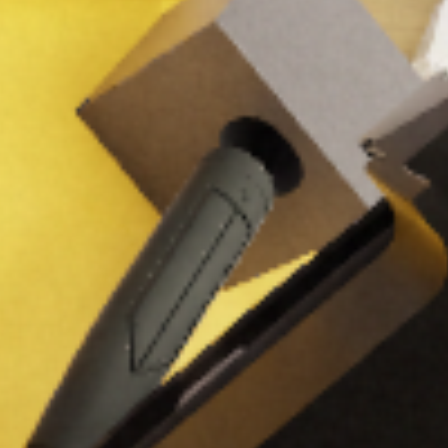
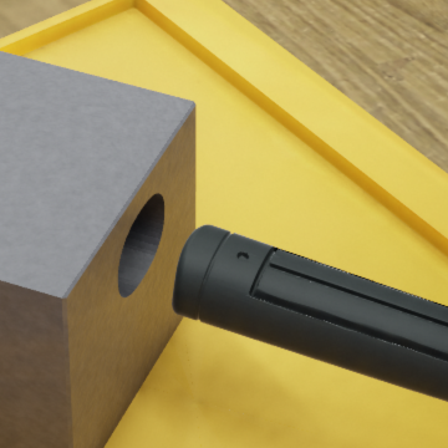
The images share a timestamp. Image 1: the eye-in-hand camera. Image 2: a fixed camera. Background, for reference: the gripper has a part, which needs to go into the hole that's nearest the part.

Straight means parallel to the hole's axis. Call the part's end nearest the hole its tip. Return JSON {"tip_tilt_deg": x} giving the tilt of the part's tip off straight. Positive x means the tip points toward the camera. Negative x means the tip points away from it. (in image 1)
{"tip_tilt_deg": 6.2}
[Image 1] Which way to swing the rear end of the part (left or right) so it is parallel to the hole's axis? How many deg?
right, 0.8°
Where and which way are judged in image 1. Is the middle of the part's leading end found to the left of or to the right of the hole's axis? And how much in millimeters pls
left, 2 mm
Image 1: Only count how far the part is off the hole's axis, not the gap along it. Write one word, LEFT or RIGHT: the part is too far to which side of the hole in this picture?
LEFT
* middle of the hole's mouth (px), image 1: [260, 156]
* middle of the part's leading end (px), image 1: [241, 174]
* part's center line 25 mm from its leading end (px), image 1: [193, 247]
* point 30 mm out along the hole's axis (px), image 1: [213, 234]
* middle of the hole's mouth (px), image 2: [141, 245]
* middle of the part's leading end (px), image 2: [182, 265]
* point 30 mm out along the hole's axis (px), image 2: [294, 288]
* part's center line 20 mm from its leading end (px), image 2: [285, 300]
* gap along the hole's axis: 9 mm
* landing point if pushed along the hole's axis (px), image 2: [138, 252]
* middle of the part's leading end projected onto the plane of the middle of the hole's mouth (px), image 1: [254, 153]
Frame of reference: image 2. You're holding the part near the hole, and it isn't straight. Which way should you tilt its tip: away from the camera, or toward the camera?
away
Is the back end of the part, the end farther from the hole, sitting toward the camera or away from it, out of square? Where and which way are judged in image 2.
Away from it
